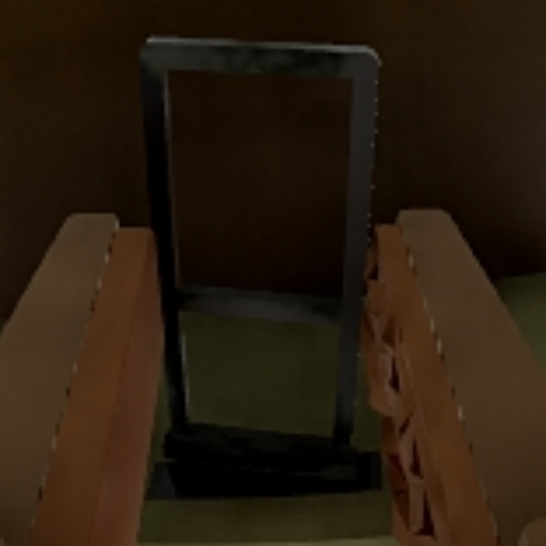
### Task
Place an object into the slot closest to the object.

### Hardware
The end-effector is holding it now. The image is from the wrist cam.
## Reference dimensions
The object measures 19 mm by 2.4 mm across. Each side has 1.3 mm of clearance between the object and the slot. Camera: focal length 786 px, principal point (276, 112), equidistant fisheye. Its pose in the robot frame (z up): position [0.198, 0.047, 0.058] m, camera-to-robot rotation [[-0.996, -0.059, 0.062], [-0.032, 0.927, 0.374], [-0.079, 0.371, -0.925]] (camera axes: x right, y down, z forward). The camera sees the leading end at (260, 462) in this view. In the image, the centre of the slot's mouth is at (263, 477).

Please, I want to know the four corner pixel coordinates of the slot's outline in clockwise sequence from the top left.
(165, 463), (369, 453), (370, 489), (156, 497)
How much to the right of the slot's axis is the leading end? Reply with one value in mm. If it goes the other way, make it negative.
0
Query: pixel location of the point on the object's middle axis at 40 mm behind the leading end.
(256, 79)
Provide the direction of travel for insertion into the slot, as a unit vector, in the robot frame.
[-0.20, 0.98, 0.00]
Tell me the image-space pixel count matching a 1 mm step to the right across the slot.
9.9
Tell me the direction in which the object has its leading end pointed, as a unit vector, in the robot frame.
[-0.03, 1.00, -0.01]
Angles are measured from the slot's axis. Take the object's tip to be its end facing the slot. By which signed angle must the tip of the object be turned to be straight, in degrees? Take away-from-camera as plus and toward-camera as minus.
-4°
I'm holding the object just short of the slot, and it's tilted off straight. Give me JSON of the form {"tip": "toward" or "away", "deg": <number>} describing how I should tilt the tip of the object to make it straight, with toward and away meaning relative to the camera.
{"tip": "toward", "deg": 4}
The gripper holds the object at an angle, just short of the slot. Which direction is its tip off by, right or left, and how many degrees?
Left, 9 degrees
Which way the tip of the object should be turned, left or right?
It should be turned to the right.
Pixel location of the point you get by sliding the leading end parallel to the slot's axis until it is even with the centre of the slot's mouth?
(264, 478)
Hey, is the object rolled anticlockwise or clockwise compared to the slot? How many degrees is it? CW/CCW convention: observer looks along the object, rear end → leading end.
clockwise, 4°
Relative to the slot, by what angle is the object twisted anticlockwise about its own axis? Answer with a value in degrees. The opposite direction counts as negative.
-4
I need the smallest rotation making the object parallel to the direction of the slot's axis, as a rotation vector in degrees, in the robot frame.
[1, 0, 10]
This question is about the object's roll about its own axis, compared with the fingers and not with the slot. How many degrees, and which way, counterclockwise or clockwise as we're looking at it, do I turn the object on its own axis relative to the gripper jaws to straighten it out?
10 degrees counterclockwise
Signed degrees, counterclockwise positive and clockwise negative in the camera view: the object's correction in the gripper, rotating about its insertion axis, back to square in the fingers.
10°
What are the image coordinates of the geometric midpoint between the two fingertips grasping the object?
(258, 286)
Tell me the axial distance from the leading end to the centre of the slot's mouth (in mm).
2 mm
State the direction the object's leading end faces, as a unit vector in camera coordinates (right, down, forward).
[0.00, 0.92, 0.39]
